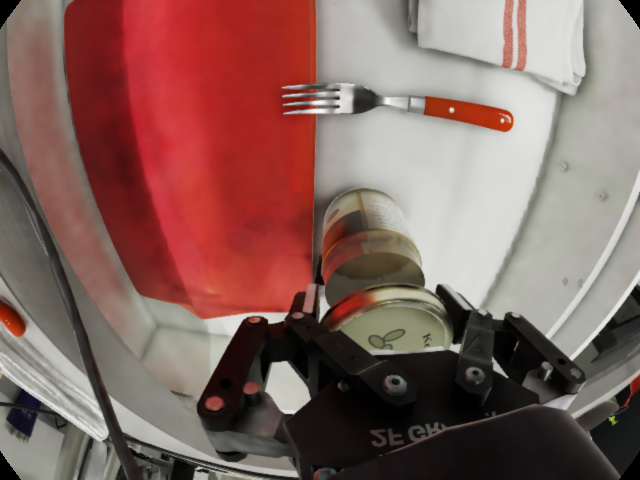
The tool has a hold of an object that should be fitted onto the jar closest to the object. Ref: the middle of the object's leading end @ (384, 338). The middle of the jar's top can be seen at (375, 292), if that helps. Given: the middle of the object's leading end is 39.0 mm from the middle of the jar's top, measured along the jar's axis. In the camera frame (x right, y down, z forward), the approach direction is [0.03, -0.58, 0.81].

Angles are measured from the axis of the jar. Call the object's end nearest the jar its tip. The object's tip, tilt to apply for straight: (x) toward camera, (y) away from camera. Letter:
x
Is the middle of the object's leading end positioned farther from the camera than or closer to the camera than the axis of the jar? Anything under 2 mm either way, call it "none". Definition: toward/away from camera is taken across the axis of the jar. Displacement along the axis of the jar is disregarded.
closer
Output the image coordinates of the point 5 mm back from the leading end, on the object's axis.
(385, 344)
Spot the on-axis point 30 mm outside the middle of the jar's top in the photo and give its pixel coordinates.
(381, 329)
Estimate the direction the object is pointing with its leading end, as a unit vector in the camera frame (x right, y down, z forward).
[0.03, -0.43, 0.90]
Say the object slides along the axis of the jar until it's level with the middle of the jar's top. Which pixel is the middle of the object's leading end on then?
(376, 287)
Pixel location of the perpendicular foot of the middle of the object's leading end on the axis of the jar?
(383, 342)
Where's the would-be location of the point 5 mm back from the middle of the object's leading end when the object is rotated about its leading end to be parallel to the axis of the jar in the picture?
(385, 345)
